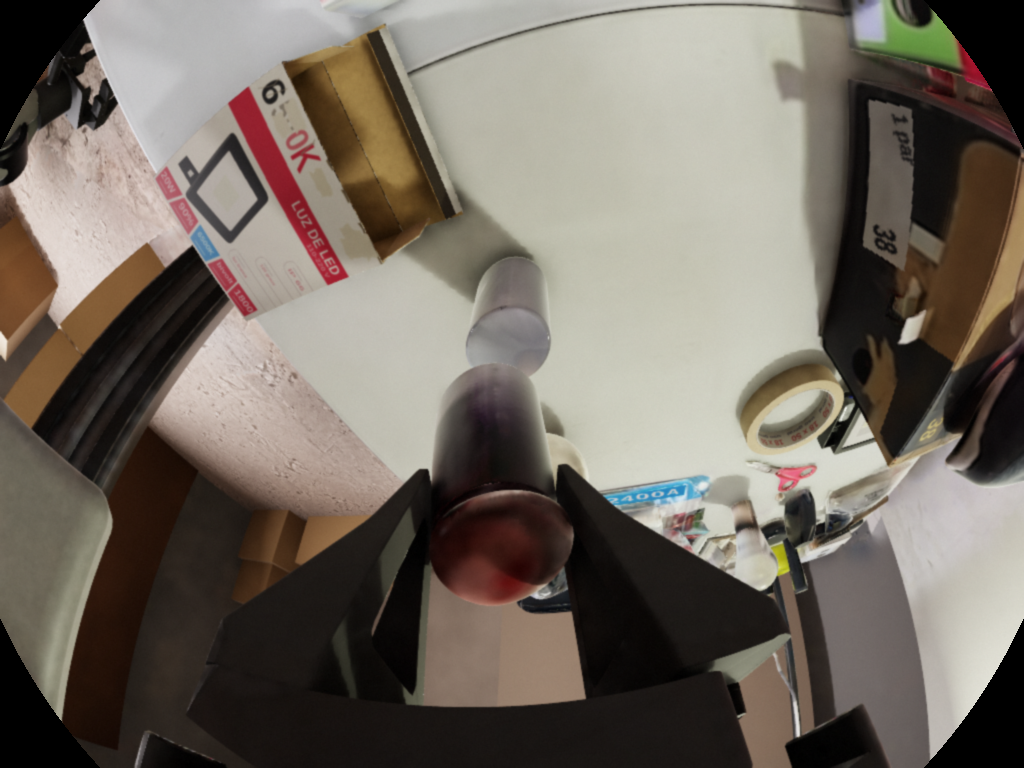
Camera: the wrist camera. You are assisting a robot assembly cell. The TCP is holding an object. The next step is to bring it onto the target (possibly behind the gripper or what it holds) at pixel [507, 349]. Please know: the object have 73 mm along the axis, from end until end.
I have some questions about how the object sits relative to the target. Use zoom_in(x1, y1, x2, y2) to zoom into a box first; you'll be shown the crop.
zoom_in(200, 200, 720, 720)
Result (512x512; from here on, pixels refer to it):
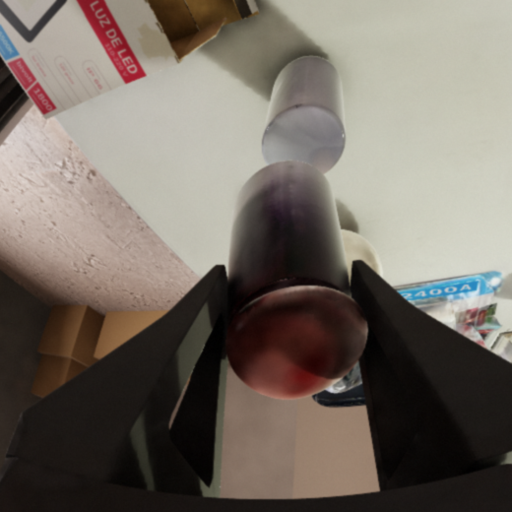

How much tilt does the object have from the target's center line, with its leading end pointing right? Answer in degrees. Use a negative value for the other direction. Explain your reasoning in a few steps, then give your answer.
Leading end at (282, 216)
50 mm back along its center line: (288, 309)
If it were straight, that would be at (271, 335)
The difference has a component of 15.2 px right
At about 3.27 px/mm, that's 15.2 / 3.27 = 4.6 mm
Its rear end leans asin(4.6 / 50) = 5° that way, so its leading end points left
Answer: -5

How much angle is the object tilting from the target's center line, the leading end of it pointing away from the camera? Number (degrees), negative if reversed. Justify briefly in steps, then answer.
If it were straight, the object would be seen about 51° from end-on
It's seen about 33° from end-on
Its rear end leans 51 - 33 = 18° toward the camera, so its leading end points away from the camera
Answer: 18

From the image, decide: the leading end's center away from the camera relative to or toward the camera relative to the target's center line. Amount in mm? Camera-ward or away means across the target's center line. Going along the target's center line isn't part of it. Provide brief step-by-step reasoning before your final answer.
Leading end at (282, 216), target at (302, 147)
Gap along the axis ≈ 42.6 mm
Pushed straight on, it lands at (290, 146)
Its miss has a component of 0.2 px toward the camera
Scale that way ≈ 1.6 px/mm
Offset = 0.2 / 1.6 = 0.1 mm
Answer: Toward, 0.1 mm
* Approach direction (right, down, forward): [0.04, -0.71, 0.70]
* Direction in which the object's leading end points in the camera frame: [-0.08, -0.47, 0.88]
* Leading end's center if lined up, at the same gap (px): (297, 217)
